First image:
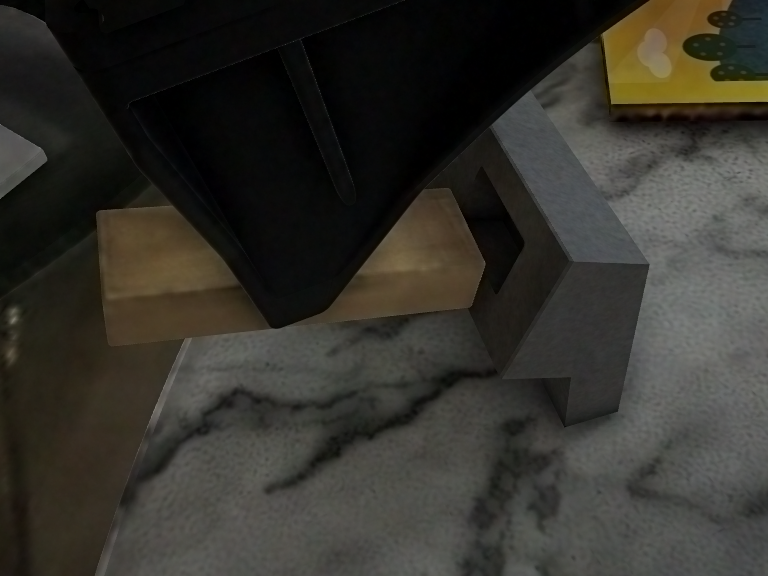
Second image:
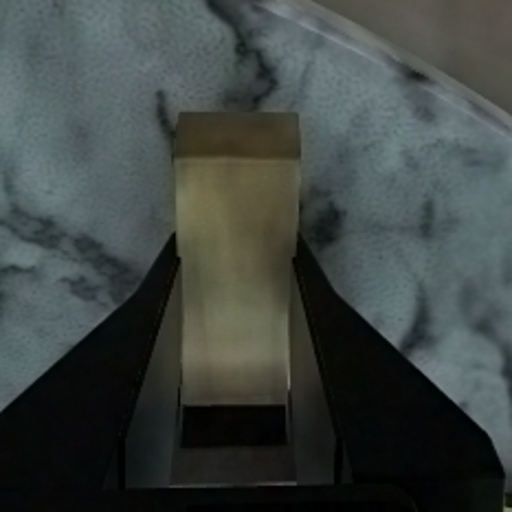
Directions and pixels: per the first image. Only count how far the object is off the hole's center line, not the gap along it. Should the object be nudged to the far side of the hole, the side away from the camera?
No
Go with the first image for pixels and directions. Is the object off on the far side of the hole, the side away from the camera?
Yes
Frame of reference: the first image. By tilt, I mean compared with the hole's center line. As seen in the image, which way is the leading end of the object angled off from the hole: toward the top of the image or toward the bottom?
top
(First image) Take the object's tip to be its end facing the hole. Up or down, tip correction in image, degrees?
Down 7°
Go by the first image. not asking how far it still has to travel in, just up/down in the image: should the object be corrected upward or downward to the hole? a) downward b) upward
b
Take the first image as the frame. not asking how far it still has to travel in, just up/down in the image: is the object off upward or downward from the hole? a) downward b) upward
a
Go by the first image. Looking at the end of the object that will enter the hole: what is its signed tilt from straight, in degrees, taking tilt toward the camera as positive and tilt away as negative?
7°
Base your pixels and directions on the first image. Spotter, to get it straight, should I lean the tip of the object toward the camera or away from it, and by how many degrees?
Away from the camera, 7°
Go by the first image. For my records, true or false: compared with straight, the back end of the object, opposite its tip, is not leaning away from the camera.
False
